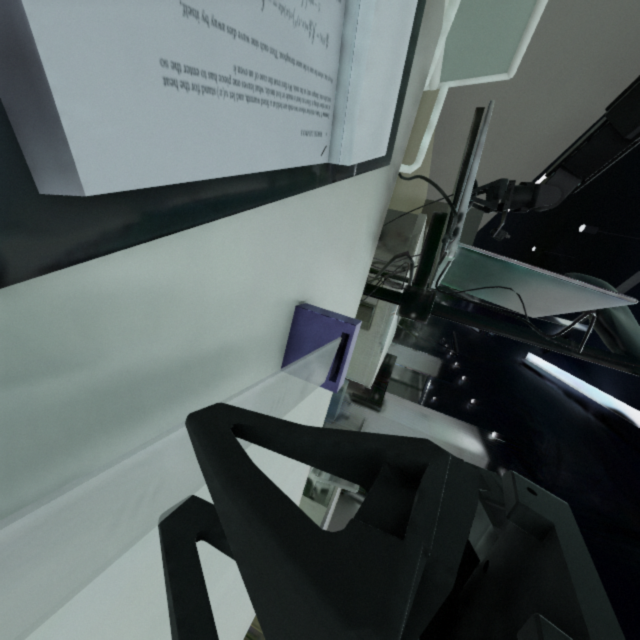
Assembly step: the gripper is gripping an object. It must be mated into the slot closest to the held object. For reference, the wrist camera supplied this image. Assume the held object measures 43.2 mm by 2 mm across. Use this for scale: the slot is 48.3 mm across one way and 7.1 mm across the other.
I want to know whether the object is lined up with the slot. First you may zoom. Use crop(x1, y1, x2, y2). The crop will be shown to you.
crop(220, 270, 370, 420)
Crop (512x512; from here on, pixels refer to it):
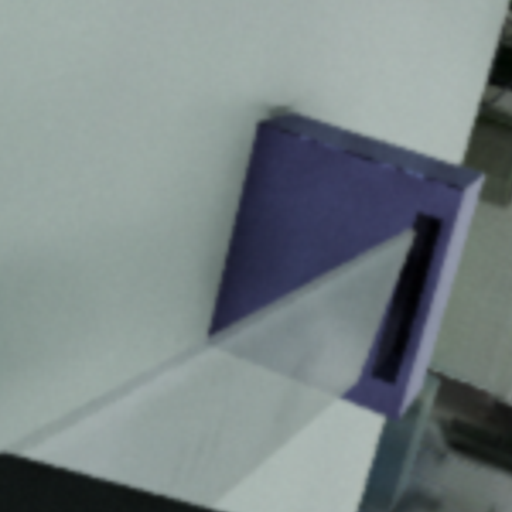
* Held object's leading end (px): (382, 307)
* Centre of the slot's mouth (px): (406, 300)
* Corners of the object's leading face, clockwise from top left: (408, 228), (416, 232), (356, 382), (350, 378)
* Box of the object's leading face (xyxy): [350, 228, 416, 382]
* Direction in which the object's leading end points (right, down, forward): [0.38, -0.12, 0.92]
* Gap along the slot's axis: 17.0 mm
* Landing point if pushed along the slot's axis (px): (400, 289)
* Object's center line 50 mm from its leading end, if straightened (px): (311, 375)
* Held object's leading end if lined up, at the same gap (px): (388, 318)
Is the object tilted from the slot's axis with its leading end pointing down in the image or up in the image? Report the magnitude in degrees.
Down, 1.4°
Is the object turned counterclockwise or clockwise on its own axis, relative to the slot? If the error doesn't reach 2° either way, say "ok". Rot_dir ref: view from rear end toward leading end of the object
Clockwise
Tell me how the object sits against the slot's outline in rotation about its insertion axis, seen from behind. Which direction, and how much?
Clockwise, 5.6 degrees
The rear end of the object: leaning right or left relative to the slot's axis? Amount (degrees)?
Left, 3.6°
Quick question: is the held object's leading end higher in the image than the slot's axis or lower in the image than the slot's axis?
Higher
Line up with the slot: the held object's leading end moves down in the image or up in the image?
Down
